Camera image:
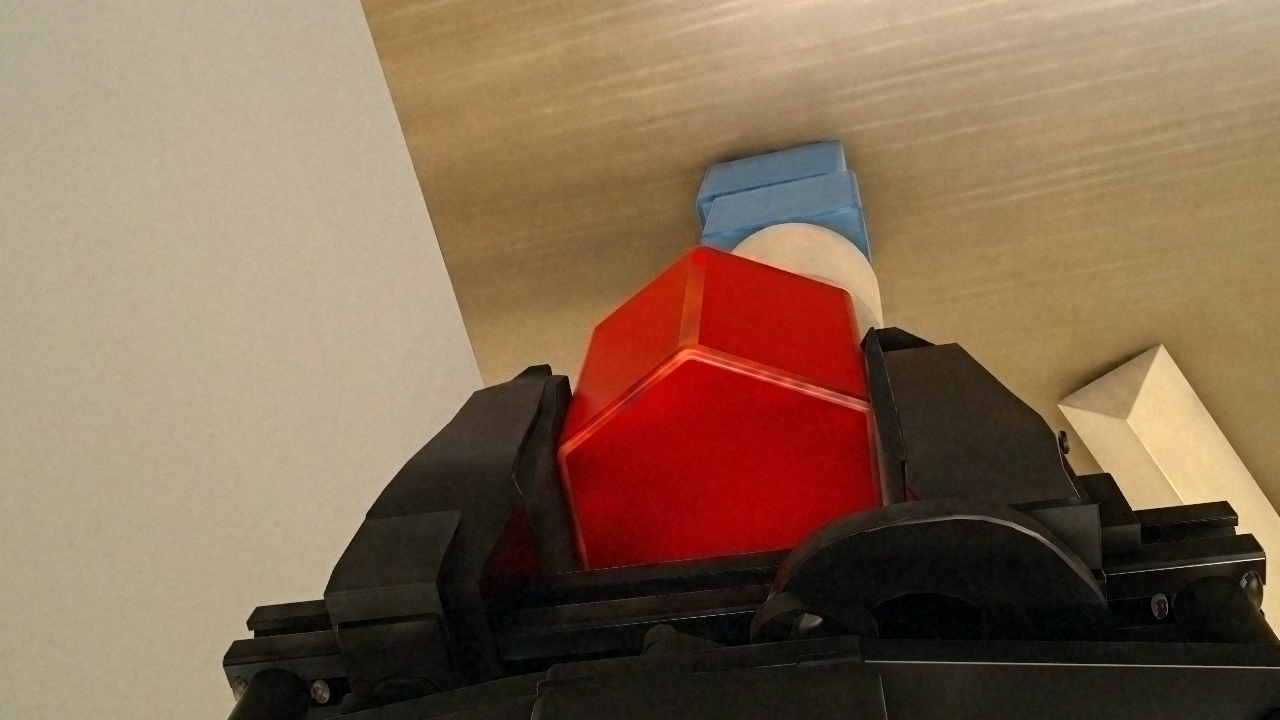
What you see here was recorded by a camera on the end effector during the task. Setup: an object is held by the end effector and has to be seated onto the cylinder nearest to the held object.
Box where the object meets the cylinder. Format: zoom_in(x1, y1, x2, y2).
zoom_in(440, 110, 920, 590)
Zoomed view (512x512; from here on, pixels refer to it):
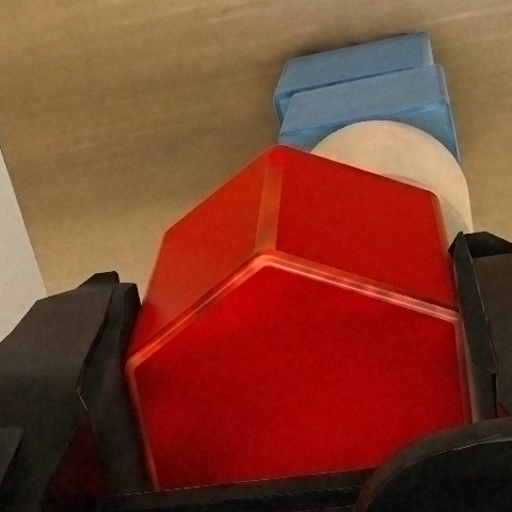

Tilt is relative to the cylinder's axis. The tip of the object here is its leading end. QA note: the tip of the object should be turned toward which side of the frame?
Right

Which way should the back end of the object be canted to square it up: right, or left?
It should be canted left.

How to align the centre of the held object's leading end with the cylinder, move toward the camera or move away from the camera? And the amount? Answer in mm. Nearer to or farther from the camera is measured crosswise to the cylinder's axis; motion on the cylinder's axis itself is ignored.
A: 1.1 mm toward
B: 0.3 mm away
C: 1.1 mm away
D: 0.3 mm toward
C

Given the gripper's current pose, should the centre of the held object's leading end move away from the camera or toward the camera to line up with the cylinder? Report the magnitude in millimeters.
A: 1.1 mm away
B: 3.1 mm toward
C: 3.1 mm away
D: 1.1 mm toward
A

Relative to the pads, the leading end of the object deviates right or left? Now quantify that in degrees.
right, 1 degree

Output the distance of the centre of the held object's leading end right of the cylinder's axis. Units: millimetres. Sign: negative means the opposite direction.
-9.2

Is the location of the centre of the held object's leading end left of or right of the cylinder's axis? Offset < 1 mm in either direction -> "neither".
left
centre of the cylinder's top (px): (375, 269)
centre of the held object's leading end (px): (308, 284)
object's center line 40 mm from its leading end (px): (300, 428)
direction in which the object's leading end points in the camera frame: [0.09, -0.38, 0.92]
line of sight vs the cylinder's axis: 22 degrees
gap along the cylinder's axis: 11.6 mm
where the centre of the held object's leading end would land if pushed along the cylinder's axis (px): (314, 254)
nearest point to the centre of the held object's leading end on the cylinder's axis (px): (373, 301)
